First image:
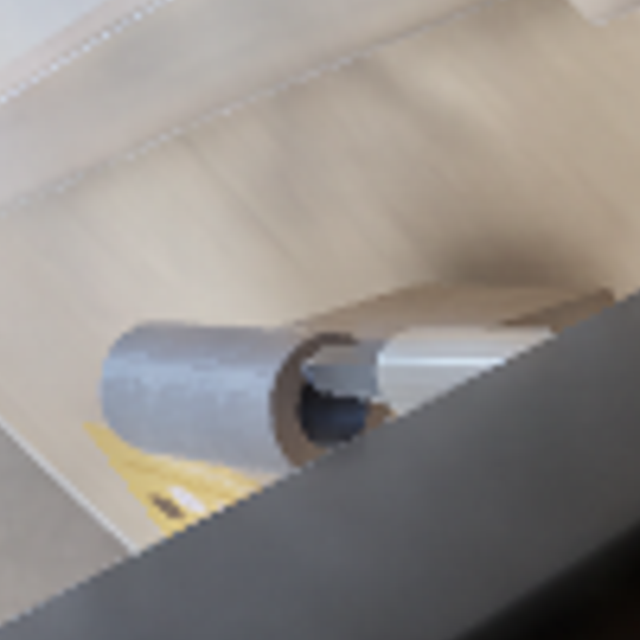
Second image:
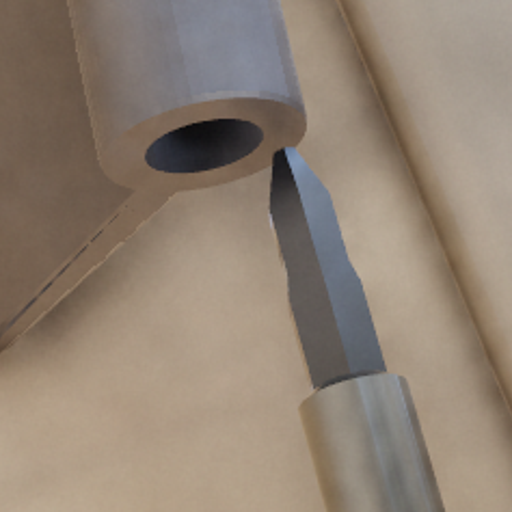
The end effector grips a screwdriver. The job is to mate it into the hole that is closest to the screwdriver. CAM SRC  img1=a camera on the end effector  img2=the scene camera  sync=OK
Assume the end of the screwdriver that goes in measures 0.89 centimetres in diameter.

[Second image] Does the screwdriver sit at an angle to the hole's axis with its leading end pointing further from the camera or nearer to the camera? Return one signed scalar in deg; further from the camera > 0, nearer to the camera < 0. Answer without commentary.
0.2
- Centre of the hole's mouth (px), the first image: [333, 407]
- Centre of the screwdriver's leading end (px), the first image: [309, 369]
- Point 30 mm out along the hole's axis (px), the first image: [489, 424]
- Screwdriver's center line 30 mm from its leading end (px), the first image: [456, 374]
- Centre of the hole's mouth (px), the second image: [204, 146]
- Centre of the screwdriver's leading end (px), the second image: [284, 152]
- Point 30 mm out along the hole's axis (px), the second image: [278, 492]
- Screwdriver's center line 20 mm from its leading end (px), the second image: [347, 377]
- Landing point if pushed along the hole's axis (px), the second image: [279, 132]
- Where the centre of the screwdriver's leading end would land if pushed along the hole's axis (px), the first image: [301, 368]

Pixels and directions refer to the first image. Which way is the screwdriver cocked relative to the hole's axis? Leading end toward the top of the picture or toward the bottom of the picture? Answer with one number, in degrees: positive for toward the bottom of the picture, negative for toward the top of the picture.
1.3

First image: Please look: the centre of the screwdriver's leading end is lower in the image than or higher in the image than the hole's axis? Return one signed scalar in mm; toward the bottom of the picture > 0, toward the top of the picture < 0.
-4.1

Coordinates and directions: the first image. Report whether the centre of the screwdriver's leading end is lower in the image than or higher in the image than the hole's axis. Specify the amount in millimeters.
Higher, 4.1 mm
